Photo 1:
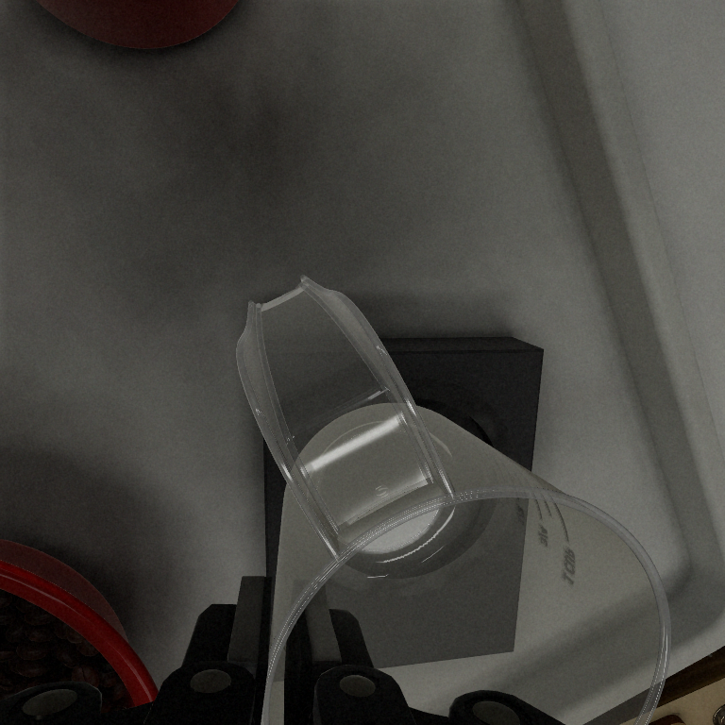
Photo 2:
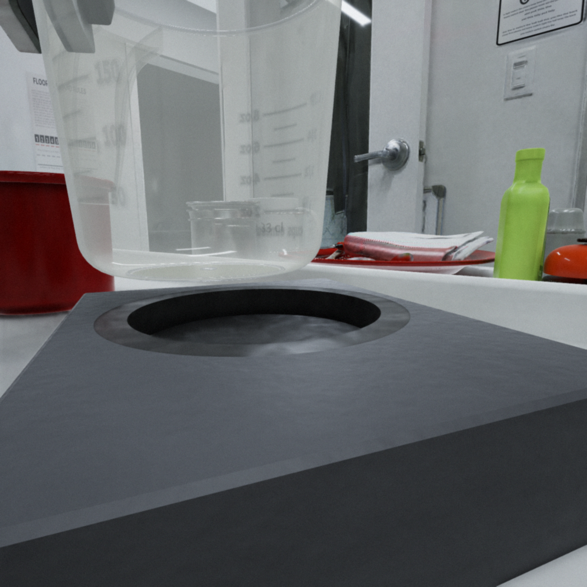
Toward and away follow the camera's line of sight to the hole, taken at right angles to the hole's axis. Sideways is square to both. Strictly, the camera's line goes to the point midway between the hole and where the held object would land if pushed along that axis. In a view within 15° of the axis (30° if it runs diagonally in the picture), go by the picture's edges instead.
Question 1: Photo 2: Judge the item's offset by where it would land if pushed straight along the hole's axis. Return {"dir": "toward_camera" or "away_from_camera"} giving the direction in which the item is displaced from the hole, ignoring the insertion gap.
{"dir": "away_from_camera"}
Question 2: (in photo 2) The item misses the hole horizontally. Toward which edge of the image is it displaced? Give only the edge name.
left
